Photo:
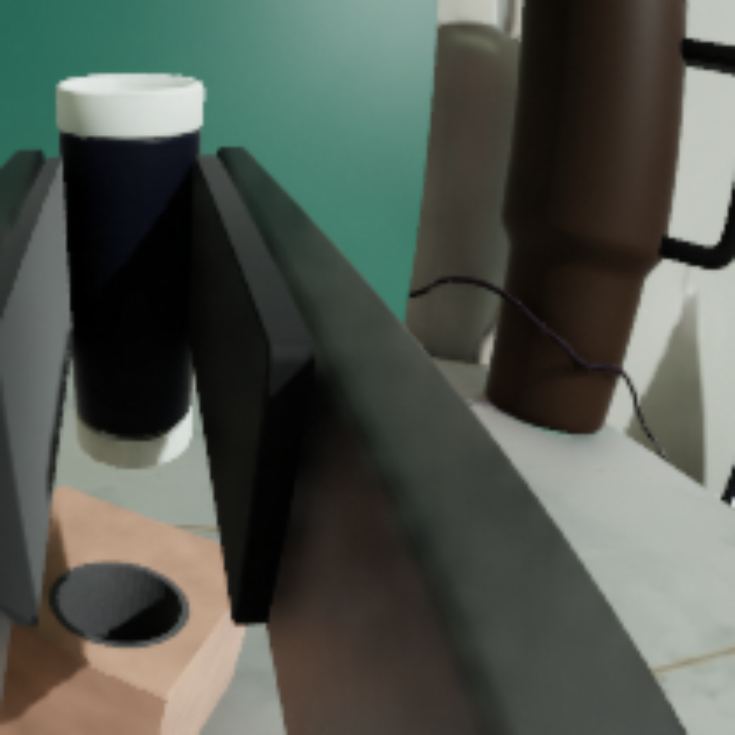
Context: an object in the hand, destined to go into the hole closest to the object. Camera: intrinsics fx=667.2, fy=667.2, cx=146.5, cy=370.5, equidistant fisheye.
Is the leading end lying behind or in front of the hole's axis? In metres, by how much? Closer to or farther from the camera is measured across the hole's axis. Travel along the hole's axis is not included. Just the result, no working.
behind, 0.0138 m
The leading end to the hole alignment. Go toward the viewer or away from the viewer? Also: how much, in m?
toward, 0.0138 m
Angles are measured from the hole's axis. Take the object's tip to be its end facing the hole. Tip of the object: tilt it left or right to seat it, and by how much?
Left by 6.4°
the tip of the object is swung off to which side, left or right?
right
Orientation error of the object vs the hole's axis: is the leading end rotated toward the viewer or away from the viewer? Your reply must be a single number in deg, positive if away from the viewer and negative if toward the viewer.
14.4
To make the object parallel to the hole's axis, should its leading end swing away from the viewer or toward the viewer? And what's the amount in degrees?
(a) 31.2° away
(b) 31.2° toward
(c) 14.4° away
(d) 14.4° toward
d
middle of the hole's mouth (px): (119, 601)
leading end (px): (133, 433)
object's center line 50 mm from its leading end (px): (130, 132)
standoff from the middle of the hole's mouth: 0.0247 m
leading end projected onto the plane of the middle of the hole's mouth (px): (117, 555)
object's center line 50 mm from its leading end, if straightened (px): (173, 128)
